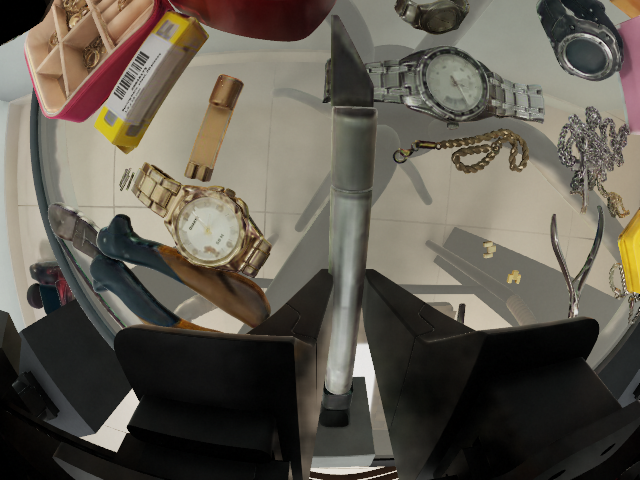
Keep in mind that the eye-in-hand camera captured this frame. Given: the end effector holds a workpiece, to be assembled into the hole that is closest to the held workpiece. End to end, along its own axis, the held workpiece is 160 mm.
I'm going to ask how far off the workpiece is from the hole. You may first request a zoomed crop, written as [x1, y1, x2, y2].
[260, 330, 400, 470]
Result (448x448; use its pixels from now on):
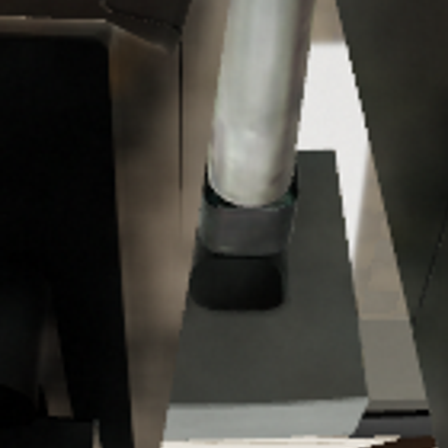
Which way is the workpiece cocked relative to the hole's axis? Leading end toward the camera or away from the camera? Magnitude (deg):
1° toward
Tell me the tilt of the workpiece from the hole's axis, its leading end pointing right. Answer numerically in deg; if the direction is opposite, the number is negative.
1
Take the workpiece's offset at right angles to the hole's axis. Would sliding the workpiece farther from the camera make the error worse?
No
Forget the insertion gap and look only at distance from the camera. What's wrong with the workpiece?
Too close to the camera.
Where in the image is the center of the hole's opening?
[238, 271]
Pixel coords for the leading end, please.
[245, 223]
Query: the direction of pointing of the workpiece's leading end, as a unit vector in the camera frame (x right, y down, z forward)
[-0.01, 0.89, 0.46]
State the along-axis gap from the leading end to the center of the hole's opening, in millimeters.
21
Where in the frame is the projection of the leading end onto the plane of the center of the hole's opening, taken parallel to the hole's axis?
[238, 281]
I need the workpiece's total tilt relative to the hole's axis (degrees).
2
